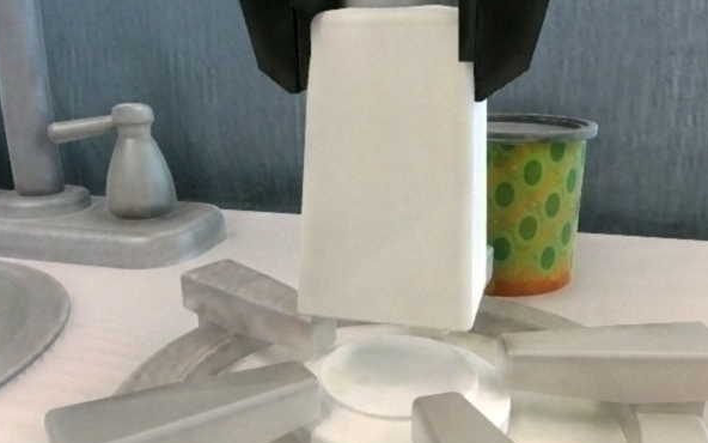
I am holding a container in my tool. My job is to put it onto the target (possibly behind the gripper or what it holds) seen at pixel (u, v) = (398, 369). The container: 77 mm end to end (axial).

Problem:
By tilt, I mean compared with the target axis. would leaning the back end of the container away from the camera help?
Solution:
no
